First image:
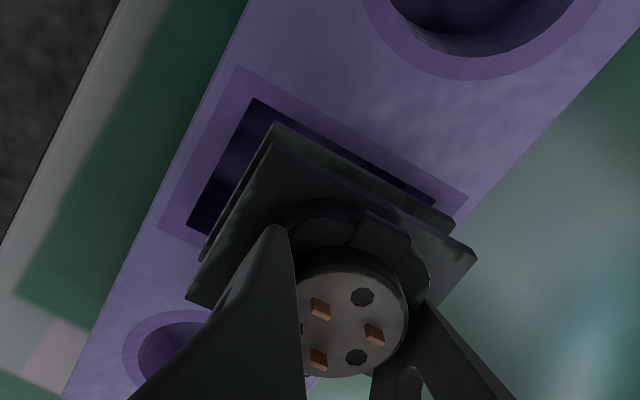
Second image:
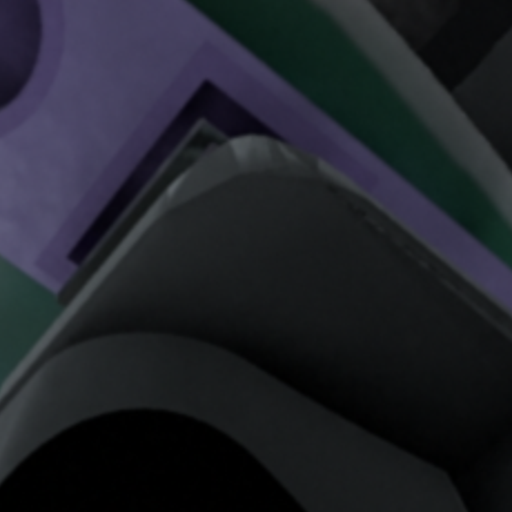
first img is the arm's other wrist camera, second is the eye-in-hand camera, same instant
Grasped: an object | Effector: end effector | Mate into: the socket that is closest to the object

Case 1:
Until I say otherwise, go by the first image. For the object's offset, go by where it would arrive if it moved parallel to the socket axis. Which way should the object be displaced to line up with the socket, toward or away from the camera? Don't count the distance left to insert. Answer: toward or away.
toward
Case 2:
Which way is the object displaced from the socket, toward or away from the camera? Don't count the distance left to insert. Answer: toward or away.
away
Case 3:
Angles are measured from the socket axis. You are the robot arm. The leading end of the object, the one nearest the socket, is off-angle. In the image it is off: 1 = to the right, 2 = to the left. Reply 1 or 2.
2
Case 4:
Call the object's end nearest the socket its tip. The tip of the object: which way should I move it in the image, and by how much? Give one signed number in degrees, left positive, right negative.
-5°
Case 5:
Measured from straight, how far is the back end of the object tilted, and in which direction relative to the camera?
6°, toward the camera
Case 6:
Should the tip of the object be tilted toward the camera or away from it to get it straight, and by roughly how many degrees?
Toward the camera, 6°
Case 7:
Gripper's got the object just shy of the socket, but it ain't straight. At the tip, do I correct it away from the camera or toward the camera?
Toward
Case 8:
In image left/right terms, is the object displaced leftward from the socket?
No
